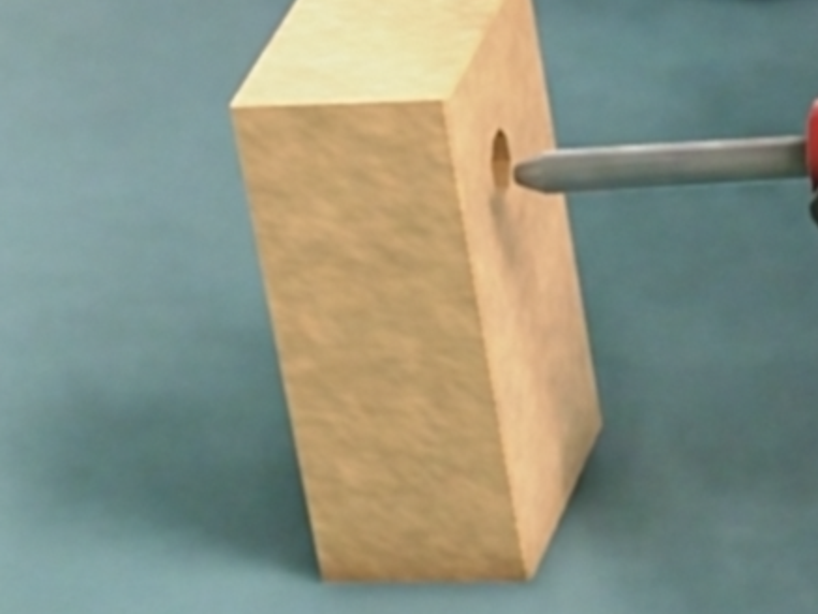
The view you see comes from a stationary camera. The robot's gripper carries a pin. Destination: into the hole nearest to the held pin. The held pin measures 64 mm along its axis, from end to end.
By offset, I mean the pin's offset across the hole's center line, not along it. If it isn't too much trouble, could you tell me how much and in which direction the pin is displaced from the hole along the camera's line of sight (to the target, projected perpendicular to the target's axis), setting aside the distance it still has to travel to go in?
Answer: 8 mm toward the camera
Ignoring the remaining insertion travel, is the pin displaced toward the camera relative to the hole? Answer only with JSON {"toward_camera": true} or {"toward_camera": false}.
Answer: {"toward_camera": true}
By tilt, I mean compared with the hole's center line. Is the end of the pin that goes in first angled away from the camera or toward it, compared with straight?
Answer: toward
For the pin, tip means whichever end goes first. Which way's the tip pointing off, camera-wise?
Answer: Toward the camera.
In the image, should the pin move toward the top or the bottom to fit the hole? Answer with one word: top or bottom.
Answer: top
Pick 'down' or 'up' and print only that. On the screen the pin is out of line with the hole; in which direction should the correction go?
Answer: up
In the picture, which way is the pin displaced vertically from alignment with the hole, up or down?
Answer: Down
